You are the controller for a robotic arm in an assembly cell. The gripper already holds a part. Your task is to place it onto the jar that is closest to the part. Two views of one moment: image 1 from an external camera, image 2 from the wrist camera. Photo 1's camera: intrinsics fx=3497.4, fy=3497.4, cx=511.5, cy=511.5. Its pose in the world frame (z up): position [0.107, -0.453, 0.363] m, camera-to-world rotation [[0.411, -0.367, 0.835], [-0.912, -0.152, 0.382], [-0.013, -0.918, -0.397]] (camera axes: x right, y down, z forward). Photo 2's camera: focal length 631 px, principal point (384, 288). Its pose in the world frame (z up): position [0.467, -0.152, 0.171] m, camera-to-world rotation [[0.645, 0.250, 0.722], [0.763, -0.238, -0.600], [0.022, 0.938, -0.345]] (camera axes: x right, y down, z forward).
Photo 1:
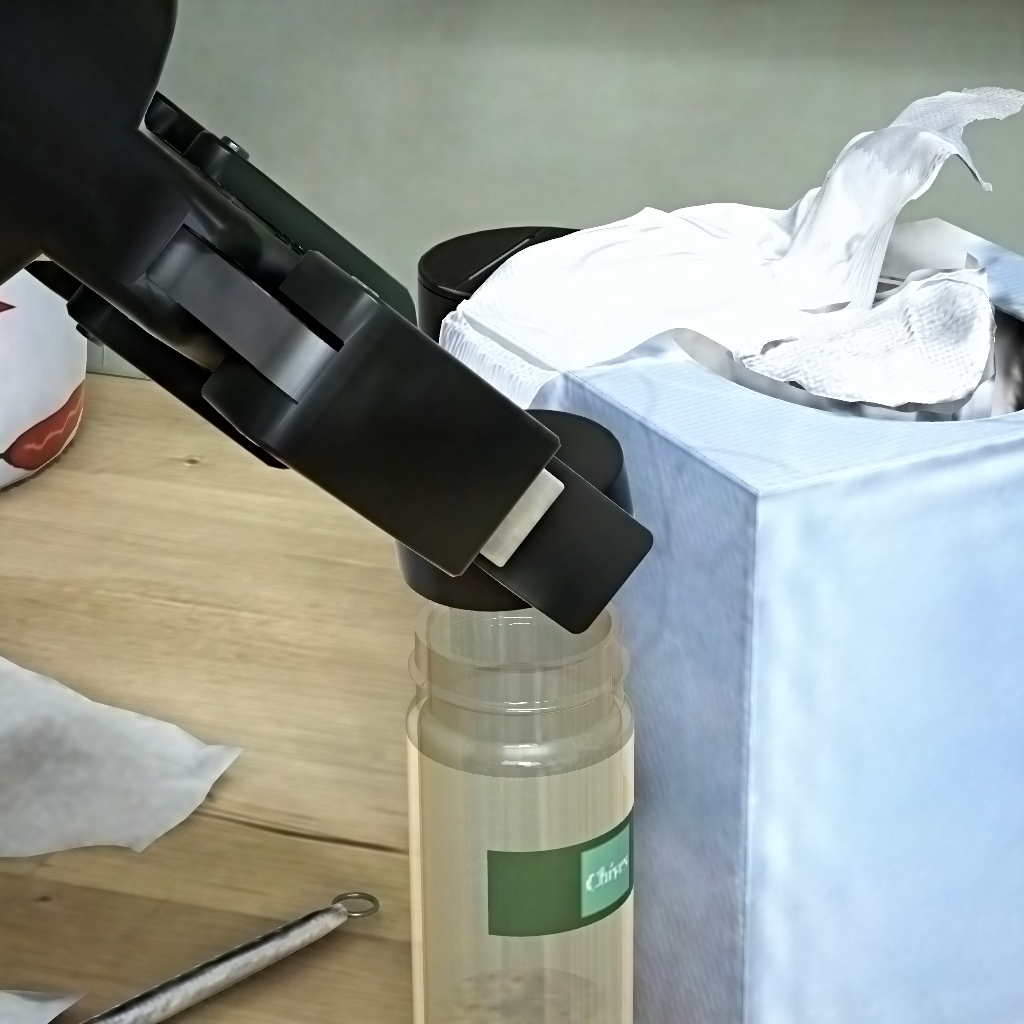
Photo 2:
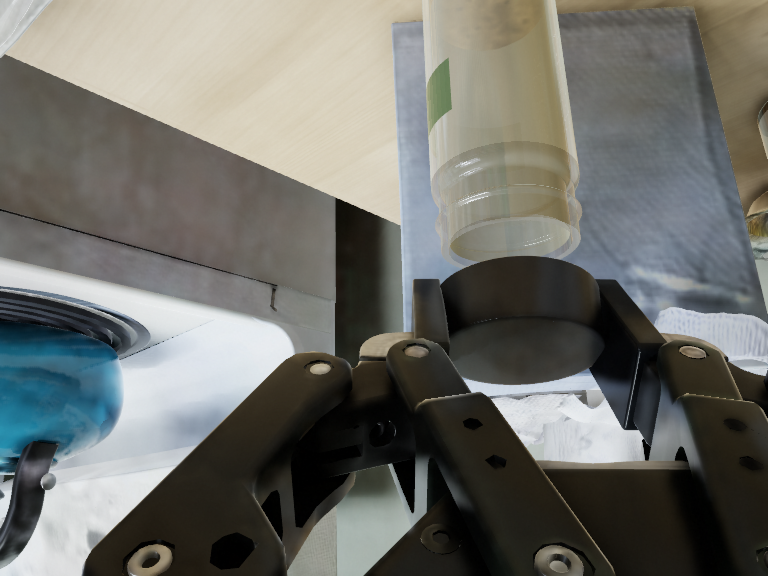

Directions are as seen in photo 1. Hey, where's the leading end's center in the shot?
(517, 546)

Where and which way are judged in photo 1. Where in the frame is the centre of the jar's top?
(518, 622)

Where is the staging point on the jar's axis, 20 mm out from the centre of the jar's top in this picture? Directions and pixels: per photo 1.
(517, 517)

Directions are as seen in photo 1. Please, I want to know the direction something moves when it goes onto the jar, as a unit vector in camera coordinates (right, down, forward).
[0.01, 0.92, 0.40]

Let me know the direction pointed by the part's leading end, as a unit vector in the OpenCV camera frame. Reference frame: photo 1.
[0.15, 0.85, 0.51]

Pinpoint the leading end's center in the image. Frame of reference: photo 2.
(514, 299)

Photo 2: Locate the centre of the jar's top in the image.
(509, 247)

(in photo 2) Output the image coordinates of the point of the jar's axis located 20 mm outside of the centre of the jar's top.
(516, 319)

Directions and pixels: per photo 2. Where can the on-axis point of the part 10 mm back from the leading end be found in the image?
(517, 333)

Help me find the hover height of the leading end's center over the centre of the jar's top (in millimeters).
14.5

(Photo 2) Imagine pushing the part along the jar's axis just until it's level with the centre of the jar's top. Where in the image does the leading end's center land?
(509, 247)

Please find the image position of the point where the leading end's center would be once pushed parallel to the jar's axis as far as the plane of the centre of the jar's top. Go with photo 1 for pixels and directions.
(518, 622)

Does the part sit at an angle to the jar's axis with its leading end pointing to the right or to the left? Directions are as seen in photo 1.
Right

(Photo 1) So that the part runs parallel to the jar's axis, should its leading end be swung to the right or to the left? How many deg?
8° left

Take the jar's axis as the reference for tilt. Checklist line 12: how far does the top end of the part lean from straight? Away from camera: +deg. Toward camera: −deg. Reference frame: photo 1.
-7°

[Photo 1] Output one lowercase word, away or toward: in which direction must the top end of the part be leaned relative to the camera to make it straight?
away

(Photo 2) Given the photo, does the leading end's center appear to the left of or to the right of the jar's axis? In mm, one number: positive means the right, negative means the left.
0.1

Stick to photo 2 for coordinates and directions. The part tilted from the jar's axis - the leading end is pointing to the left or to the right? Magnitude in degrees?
1° right

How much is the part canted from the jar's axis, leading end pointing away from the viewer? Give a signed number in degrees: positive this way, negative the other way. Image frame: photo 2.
11
